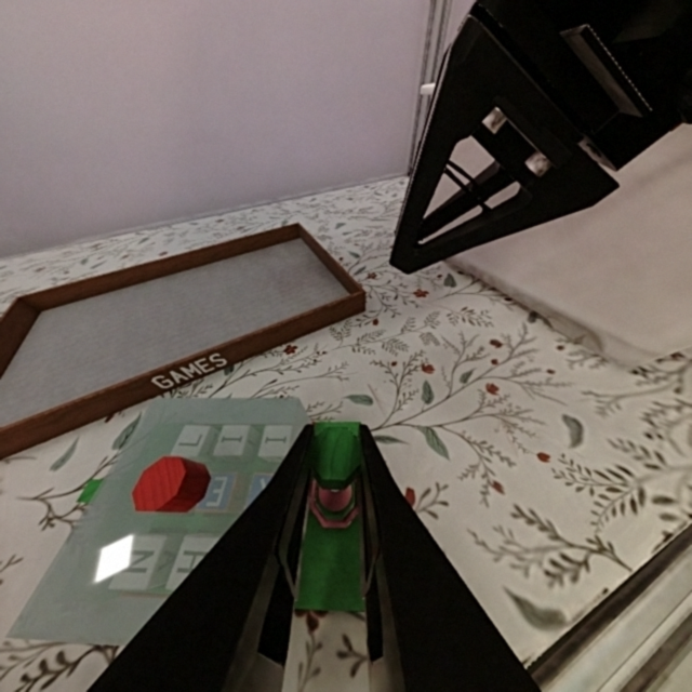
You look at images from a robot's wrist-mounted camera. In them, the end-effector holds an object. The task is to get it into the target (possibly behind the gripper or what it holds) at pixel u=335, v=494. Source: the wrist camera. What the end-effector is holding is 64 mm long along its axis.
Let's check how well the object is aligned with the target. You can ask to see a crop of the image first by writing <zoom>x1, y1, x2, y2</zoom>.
<zoom>260, 430, 400, 570</zoom>
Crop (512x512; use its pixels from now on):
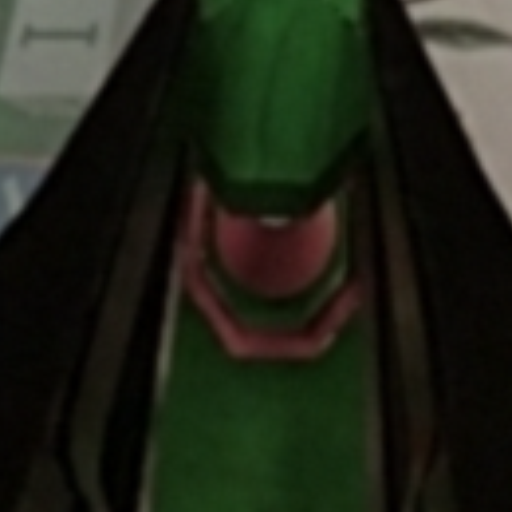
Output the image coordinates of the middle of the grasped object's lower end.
(275, 247)
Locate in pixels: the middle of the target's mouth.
(277, 236)
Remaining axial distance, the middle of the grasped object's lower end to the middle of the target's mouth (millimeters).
Unclear when looking along the axis: about 0 to 13 mm. A look from the side would help.
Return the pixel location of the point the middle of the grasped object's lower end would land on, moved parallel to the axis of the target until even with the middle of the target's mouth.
(279, 249)
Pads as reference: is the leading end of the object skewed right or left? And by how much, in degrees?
0.1° right
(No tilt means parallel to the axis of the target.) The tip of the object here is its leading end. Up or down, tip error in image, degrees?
Down 11.3°
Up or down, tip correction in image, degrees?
Up 11.3°
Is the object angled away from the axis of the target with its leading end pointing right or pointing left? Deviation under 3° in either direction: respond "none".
left
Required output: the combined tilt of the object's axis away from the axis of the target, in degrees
12.5
